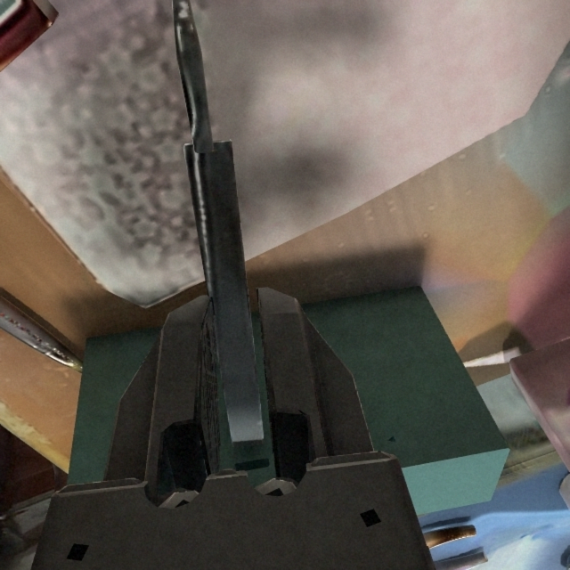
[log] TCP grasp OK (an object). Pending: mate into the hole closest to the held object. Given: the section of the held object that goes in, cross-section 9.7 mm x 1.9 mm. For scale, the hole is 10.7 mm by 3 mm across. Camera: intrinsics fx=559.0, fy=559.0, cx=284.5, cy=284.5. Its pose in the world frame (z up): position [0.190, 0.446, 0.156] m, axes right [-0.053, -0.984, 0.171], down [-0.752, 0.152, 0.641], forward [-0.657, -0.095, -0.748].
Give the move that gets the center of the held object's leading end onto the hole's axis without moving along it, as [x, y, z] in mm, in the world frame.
[0.0, 0.1, 6.5]

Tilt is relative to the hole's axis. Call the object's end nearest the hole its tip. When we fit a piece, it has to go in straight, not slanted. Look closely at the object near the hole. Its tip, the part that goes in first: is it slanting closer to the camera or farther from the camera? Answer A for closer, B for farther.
A

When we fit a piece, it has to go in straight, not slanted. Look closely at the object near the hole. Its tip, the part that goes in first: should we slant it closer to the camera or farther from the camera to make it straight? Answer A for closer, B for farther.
B
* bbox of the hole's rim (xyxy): [233, 458, 269, 472]

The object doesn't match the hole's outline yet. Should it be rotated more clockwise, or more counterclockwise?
It should be rotated more counterclockwise.

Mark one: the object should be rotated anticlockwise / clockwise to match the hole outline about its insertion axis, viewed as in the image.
anticlockwise
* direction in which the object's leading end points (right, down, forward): [0.05, 0.80, 0.60]

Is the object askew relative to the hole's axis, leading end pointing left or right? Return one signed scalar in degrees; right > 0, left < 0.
-1.0

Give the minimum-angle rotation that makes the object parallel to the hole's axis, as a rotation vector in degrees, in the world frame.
[0, -4, 1]
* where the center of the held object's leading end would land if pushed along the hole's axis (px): (249, 446)
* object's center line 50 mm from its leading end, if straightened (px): (229, 328)

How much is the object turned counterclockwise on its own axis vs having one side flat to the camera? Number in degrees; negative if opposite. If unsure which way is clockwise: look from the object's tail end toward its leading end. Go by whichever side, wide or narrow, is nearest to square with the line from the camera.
-4.9
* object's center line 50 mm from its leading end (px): (231, 319)
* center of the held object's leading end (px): (248, 444)

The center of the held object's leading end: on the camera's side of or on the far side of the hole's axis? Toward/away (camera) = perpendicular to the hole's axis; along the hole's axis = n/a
far side

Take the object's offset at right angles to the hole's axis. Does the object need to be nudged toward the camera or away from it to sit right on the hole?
Toward it
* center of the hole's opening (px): (251, 465)
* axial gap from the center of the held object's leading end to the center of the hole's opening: 1.1 mm
